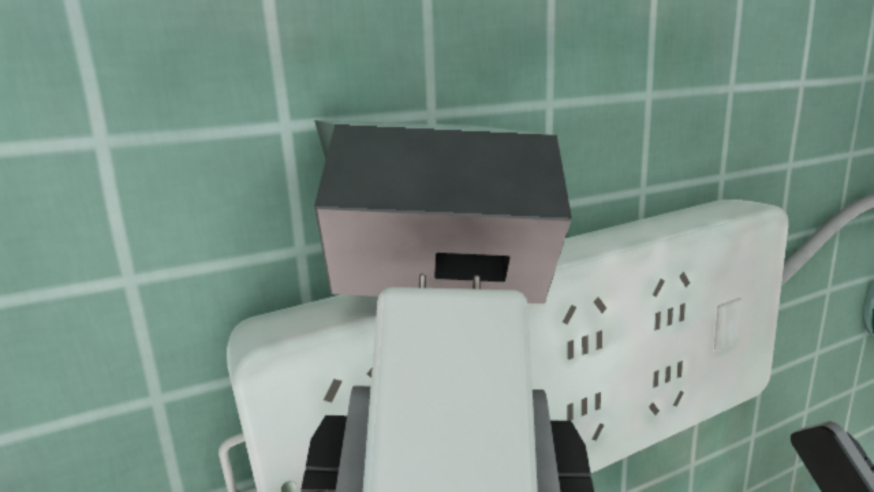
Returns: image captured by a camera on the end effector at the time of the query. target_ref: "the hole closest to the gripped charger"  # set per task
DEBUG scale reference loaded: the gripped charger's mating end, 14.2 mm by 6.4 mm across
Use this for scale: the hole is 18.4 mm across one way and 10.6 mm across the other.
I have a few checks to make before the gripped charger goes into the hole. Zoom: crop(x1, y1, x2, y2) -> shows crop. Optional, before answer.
crop(180, 72, 600, 492)
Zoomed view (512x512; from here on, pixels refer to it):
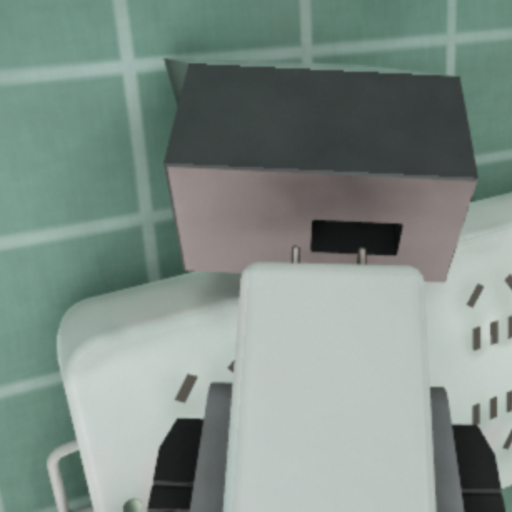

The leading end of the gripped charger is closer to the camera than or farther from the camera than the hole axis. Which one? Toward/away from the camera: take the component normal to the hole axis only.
Closer

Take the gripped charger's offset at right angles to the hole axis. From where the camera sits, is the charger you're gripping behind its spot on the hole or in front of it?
In front
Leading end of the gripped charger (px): (328, 252)
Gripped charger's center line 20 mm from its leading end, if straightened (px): (326, 343)

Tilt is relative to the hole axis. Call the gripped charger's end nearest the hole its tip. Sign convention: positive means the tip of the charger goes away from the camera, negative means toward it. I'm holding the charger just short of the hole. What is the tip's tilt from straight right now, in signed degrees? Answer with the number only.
-15
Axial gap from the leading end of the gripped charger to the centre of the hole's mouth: 7.5 mm
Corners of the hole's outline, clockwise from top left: (312, 219), (403, 223), (396, 255), (310, 251)
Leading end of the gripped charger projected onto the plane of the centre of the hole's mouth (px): (329, 222)
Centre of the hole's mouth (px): (355, 238)
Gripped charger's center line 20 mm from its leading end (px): (327, 354)
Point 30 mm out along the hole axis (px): (357, 370)
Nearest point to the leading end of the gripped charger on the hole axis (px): (356, 267)
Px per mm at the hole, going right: 4.8
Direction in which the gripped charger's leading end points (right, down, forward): [0.02, -0.90, 0.44]
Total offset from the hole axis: 7.3 mm
